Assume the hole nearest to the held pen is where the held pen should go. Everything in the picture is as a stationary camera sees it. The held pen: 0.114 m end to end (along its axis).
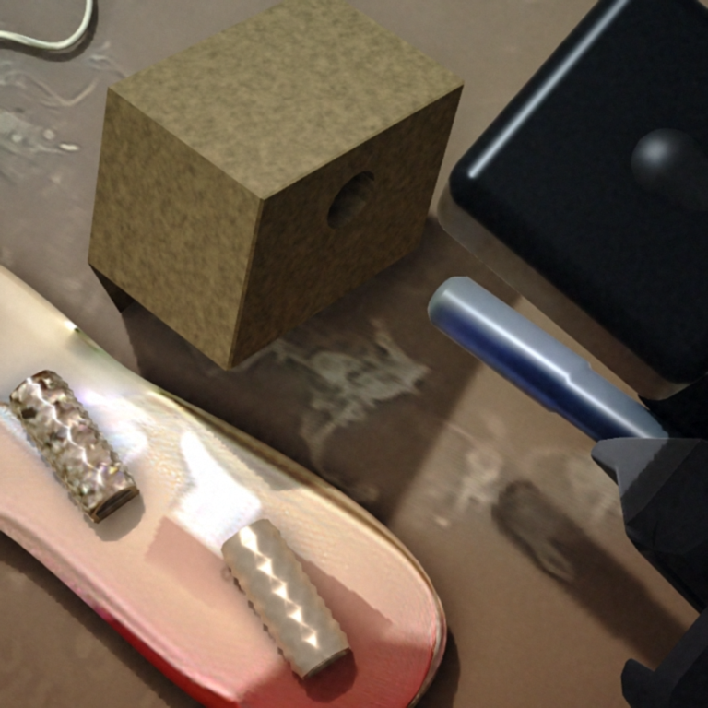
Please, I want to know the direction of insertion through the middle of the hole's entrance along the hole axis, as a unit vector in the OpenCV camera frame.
[-0.74, -0.56, 0.37]

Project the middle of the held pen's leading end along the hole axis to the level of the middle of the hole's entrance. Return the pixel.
(349,228)

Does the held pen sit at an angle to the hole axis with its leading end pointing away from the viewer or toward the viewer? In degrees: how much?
1° away

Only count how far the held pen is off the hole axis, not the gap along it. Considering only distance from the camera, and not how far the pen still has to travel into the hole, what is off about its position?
It is too far from the camera

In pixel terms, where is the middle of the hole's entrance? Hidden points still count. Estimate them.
(351,200)

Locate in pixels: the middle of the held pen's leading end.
(442,295)

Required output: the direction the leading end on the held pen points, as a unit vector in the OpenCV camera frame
[-0.73, -0.56, 0.39]

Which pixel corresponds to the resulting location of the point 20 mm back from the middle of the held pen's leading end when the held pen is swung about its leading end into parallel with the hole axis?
(515,348)

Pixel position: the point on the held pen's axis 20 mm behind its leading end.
(515,348)

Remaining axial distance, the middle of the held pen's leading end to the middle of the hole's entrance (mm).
26.5 mm
